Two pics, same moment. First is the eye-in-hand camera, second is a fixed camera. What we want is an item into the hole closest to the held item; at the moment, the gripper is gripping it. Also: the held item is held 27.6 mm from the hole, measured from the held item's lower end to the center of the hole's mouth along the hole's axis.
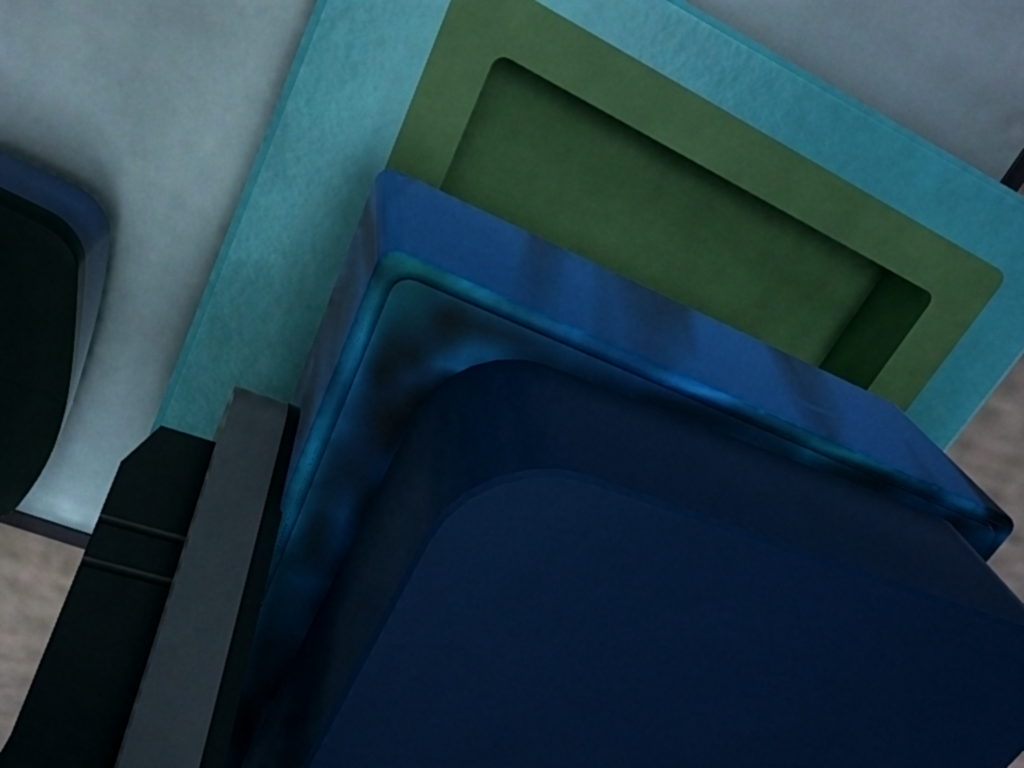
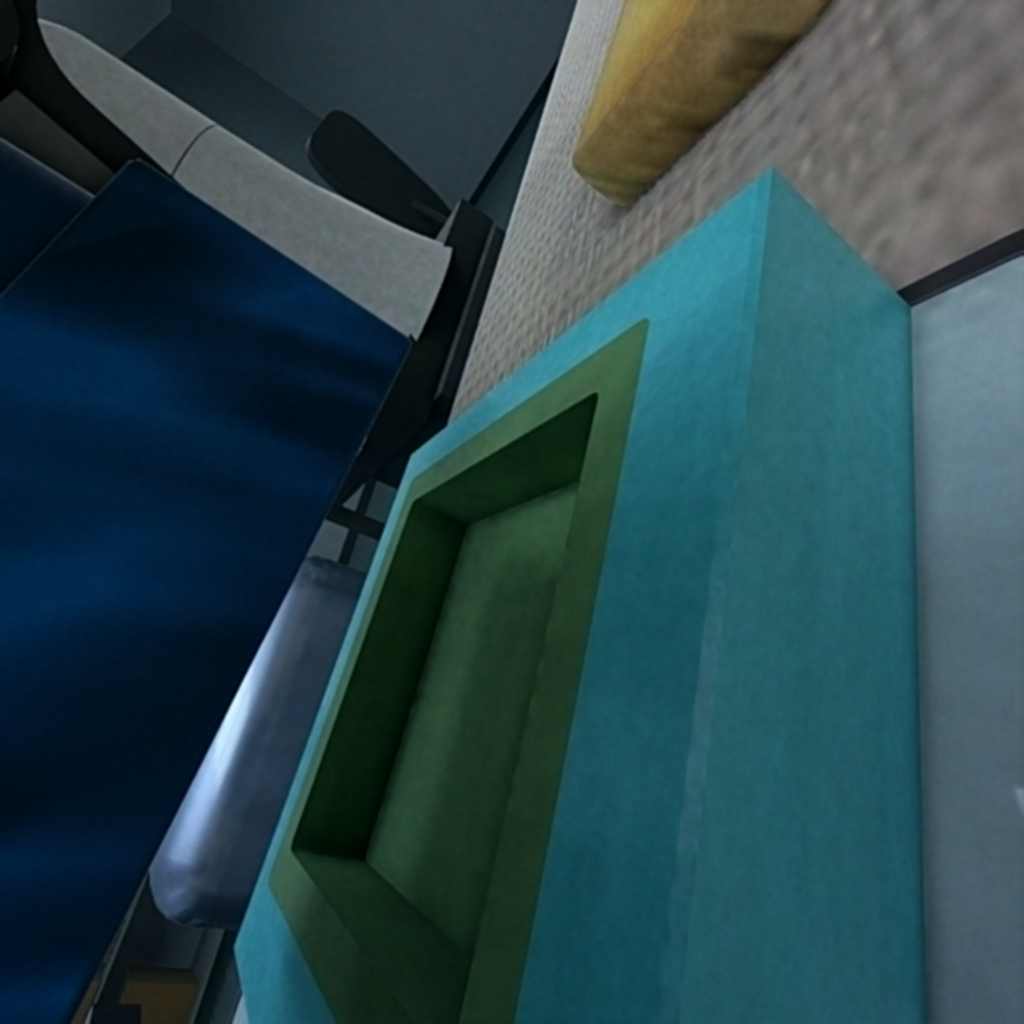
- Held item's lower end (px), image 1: (536, 519)
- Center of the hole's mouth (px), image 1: (610, 388)
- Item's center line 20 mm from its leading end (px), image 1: (567, 637)
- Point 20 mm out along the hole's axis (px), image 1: (636, 457)
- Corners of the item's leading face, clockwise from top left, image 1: (384, 163), (906, 395), (638, 756), (177, 642)
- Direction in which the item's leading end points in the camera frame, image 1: [-0.14, -0.47, 0.87]
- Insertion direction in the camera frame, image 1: [-0.07, -0.44, 0.90]
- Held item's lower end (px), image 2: (203, 684)
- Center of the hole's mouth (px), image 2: (417, 660)
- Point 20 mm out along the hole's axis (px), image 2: (290, 620)
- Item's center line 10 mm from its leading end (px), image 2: (108, 653)
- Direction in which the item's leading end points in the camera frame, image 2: [0.80, 0.46, 0.38]
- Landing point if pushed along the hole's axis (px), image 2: (419, 738)
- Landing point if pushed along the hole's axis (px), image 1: (518, 413)

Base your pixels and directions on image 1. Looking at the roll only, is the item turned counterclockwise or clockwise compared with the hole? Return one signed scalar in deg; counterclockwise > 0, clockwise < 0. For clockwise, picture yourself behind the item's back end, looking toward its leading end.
1

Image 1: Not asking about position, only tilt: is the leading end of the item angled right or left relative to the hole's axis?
Left

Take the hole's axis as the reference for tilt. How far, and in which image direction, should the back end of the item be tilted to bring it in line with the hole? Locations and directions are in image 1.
3° to the left

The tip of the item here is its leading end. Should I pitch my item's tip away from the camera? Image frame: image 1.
Yes.

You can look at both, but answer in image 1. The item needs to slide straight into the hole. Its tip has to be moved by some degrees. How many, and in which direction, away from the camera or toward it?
3 degrees, away from the camera.

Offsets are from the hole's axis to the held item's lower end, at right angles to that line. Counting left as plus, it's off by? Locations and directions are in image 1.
14.0 mm

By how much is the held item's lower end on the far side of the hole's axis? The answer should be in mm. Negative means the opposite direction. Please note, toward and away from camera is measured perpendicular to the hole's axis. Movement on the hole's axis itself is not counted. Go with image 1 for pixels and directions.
0.2
